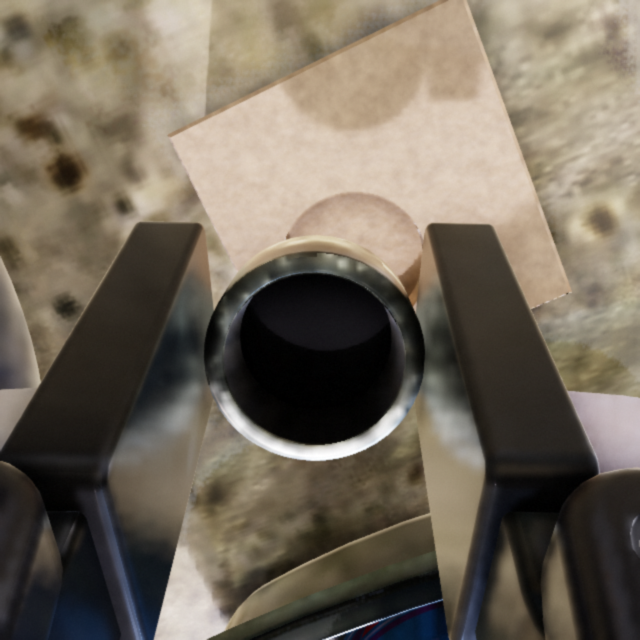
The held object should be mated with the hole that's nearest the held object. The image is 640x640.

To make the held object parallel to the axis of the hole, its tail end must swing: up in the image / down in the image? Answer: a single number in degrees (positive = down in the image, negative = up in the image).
0

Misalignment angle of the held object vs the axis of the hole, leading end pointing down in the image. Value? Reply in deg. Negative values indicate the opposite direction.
0

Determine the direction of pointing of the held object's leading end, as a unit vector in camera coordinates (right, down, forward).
[0.01, -0.29, 0.96]

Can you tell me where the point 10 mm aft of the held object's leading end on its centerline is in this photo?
(314, 359)

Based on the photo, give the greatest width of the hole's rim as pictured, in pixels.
148 px

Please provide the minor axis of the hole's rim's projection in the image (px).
143 px

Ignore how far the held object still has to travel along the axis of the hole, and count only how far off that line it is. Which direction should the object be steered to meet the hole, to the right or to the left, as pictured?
It should be steered to the right.

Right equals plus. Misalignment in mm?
-5.4 mm

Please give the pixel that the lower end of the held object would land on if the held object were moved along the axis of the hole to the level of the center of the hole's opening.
(321, 273)

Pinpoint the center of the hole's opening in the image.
(353, 266)

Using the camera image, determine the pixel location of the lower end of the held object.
(316, 331)

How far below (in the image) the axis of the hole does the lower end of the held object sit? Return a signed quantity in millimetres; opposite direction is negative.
1.2

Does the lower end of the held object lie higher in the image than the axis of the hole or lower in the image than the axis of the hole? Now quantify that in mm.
lower, 1.2 mm

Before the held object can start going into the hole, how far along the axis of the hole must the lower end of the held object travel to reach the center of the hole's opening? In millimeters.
Unclear from nearly end-on: probably 30 to 42 mm. A side view would settle it.

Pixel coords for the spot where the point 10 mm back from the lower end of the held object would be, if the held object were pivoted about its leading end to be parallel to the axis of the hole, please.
(313, 360)

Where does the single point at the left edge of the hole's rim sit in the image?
(280, 266)

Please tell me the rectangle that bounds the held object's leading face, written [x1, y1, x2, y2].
[219, 234, 413, 420]

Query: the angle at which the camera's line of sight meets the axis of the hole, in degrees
13°
